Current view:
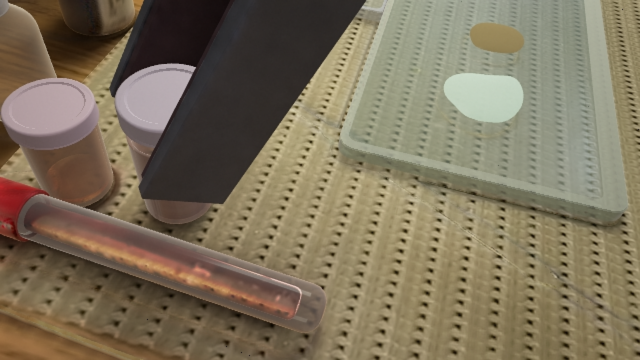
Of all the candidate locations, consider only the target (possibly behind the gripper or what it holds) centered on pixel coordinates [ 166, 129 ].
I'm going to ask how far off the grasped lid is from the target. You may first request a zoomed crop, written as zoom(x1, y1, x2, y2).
zoom(20, 40, 290, 310)
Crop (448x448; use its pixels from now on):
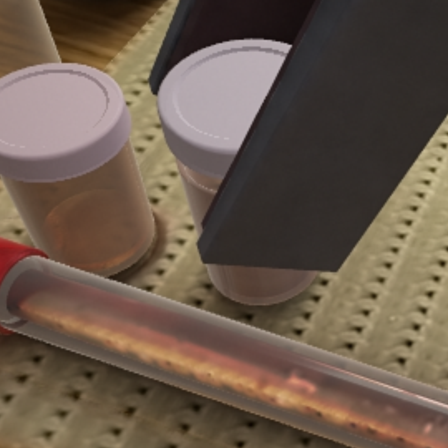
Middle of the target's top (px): (243, 149)
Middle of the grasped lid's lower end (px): (251, 121)
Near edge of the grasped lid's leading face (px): (262, 180)
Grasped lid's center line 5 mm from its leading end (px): (246, 94)
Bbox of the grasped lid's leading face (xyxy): [164, 67, 336, 182]
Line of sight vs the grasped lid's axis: 48°
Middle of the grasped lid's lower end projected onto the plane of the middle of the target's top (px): (265, 201)
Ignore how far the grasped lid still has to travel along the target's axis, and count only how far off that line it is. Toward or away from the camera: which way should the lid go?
Away from the camera
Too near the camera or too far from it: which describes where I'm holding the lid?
Too near the camera.
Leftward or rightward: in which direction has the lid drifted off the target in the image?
Rightward
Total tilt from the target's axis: 1°
